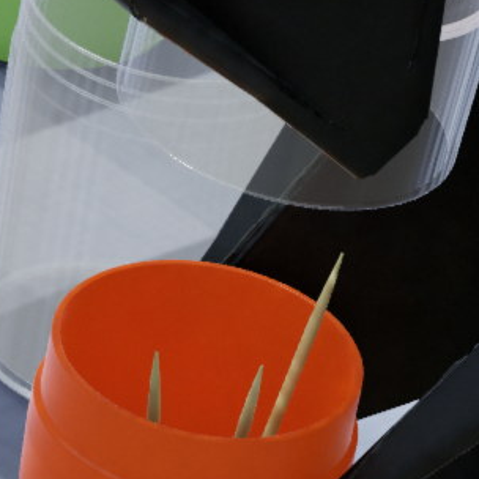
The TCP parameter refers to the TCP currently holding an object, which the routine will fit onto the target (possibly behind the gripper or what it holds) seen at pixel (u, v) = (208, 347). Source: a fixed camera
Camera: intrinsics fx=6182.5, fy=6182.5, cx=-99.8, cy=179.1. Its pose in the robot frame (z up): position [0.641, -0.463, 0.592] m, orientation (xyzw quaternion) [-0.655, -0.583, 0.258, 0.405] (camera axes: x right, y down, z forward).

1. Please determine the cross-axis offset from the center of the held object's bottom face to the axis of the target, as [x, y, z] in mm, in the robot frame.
[1.2, -5.0, 0.0]
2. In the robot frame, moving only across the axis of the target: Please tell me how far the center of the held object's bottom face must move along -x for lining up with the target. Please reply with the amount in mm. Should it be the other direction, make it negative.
-1.2
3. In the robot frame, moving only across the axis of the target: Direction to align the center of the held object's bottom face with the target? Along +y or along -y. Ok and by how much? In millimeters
-y, 5.0 mm
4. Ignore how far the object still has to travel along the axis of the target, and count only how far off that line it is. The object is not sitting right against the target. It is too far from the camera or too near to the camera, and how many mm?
Too far from the camera, by 2.8 mm.
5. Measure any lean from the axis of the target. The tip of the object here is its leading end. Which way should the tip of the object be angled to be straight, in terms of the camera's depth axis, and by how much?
Away from the camera, 2°
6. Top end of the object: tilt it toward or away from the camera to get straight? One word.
toward
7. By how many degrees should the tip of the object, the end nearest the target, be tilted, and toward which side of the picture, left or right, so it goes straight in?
3° to the right
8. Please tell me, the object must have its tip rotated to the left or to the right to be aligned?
To the right.
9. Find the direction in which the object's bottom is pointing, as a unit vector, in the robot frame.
[0.02, -0.07, -1.00]
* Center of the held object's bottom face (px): (285, 117)
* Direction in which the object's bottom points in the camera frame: [-0.20, 0.84, 0.51]
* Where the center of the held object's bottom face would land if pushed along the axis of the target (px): (240, 343)
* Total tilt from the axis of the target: 4°
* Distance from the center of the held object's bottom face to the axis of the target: 5.2 mm
